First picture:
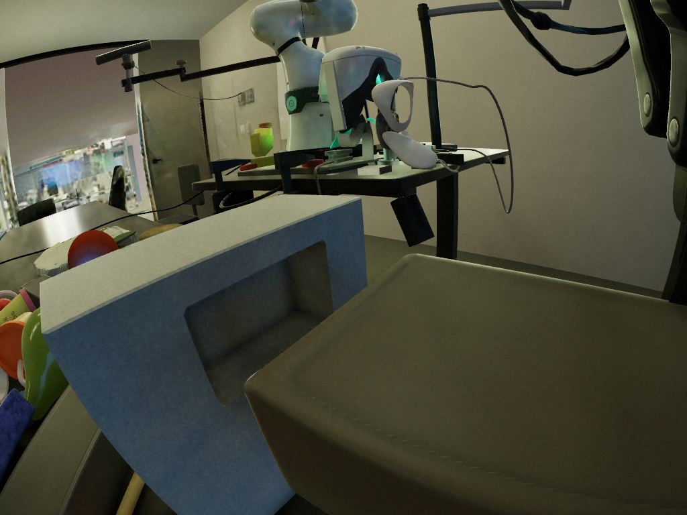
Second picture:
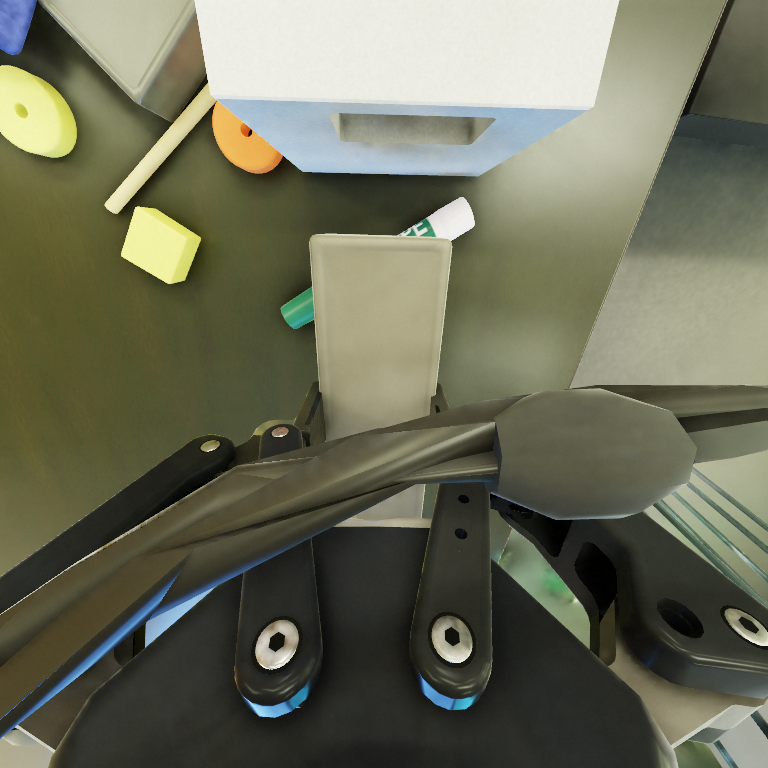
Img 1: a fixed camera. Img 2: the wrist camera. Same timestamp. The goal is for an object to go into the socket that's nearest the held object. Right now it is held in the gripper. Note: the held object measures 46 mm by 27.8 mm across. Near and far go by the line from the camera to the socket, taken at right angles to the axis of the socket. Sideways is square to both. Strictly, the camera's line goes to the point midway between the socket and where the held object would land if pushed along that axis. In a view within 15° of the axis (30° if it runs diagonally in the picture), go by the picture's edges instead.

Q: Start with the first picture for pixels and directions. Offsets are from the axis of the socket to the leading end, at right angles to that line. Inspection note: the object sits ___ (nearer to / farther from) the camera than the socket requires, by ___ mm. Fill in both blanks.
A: Nearer to, 10 mm
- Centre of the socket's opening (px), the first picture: (275, 318)
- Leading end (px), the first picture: (351, 361)
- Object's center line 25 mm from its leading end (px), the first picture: (481, 407)
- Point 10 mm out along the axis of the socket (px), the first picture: (302, 329)
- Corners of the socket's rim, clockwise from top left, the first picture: (181, 309), (325, 238), (334, 322), (222, 409)
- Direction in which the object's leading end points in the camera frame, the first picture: [-0.80, -0.16, 0.57]
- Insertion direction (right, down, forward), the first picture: [-0.81, -0.15, 0.57]
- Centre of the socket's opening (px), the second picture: (409, 131)
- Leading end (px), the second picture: (381, 235)
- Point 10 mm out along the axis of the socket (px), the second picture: (407, 167)
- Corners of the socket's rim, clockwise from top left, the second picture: (328, 112), (497, 117), (470, 145), (340, 141)
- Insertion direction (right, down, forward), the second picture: [0.02, -0.90, -0.43]
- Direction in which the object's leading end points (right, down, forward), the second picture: [0.03, -0.90, -0.44]
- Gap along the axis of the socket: 31 mm
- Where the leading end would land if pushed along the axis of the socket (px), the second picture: (383, 125)
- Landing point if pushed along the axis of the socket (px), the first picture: (247, 317)
